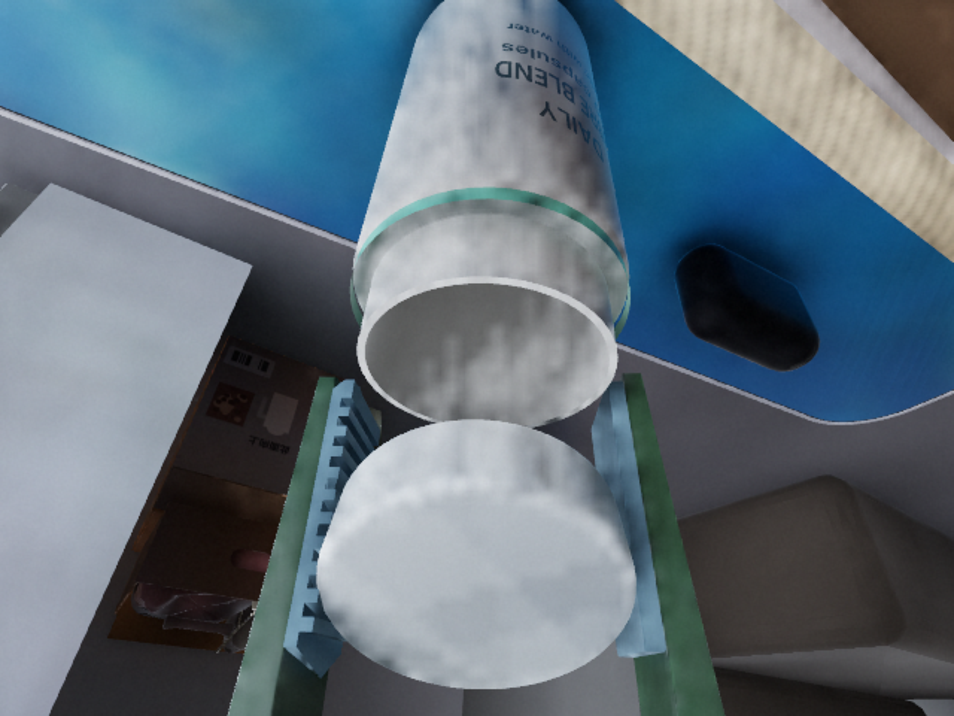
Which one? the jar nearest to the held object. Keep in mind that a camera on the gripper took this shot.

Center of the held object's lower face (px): (477, 527)
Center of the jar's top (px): (485, 369)
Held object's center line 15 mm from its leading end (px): (474, 601)
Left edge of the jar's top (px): (357, 363)
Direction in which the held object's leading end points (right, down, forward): [0.04, -0.49, 0.87]
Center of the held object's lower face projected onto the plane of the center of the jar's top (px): (482, 436)
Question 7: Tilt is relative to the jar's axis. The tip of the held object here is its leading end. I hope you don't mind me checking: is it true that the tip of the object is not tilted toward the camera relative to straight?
Yes
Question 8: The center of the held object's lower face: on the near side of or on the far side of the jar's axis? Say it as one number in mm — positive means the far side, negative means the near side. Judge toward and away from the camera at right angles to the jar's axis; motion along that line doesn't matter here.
23.9
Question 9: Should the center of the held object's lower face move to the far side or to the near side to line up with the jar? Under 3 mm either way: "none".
Near side
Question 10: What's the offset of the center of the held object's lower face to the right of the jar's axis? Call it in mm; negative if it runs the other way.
-0.1
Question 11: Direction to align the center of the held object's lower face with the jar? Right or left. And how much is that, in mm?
Right, 0.1 mm
